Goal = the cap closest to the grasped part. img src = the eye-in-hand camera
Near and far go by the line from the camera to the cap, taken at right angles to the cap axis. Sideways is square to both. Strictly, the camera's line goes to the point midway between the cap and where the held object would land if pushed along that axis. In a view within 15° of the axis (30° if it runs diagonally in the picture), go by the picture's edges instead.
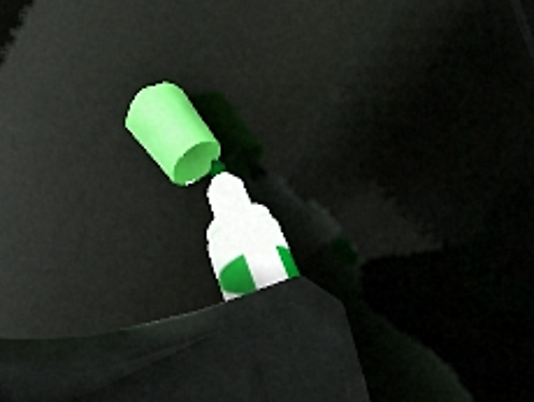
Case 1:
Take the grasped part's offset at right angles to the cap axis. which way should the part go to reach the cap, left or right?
left
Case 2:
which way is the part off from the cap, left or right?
right
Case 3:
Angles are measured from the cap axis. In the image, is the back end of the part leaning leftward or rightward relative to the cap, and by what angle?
Leftward, 15°
